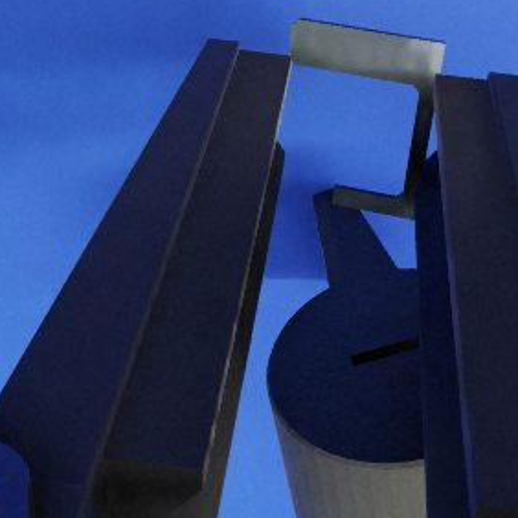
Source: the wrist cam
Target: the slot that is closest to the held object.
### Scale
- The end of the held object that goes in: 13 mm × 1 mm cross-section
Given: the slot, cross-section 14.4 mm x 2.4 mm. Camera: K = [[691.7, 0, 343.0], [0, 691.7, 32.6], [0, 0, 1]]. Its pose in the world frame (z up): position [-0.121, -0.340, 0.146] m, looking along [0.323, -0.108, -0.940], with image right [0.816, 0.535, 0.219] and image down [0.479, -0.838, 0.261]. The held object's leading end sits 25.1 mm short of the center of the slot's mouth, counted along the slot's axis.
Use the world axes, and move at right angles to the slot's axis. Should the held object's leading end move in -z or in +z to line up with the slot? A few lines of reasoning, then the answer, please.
Move right ≈ -0.2 mm, along [0.73, 0.66, 0.18]
Move away from the camera ≈ -1.6 mm, along [0.13, 0.12, -0.98]
z: -0.2 × 0.18 + -1.6 × -0.98 = 1.5 mm
Answer: +z

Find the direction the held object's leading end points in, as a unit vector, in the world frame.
[0.46, -0.88, -0.09]

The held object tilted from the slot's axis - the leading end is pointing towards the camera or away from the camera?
away

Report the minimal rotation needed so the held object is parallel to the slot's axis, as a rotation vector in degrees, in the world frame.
[-4, -4, 14]

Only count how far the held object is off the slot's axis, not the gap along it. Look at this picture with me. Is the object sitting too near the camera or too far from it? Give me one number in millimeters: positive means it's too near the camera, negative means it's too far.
-1.6 mm

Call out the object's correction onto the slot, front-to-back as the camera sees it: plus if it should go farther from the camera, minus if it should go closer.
-1.6 mm

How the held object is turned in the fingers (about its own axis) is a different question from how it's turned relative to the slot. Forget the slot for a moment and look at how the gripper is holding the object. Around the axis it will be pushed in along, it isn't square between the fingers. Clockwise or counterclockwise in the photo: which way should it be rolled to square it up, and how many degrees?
counterclockwise, 8 degrees

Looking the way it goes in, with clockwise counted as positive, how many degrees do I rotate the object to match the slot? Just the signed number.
-23

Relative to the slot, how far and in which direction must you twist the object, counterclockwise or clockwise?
Twist it 23° counterclockwise.
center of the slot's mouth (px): [393, 349]
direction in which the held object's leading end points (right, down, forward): [-0.11, 0.94, 0.33]
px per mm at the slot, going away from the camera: 4.5
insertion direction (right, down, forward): [0.15, 0.94, 0.30]
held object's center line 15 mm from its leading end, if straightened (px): [360, 122]
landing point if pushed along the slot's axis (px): [393, 342]
